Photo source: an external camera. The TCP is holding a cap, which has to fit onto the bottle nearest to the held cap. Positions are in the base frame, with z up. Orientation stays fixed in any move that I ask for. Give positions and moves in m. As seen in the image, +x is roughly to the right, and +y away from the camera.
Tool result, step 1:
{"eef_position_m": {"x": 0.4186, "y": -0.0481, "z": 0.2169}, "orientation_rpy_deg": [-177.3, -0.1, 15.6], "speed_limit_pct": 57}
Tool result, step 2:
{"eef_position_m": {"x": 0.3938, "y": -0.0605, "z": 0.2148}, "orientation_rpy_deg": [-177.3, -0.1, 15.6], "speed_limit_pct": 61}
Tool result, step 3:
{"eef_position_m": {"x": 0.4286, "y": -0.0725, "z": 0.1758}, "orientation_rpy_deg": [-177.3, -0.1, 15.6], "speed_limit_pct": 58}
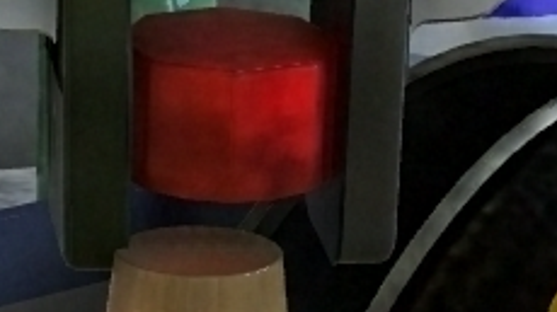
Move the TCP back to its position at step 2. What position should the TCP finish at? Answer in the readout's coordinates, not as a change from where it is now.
{"x": 0.3938, "y": -0.0605, "z": 0.2148}
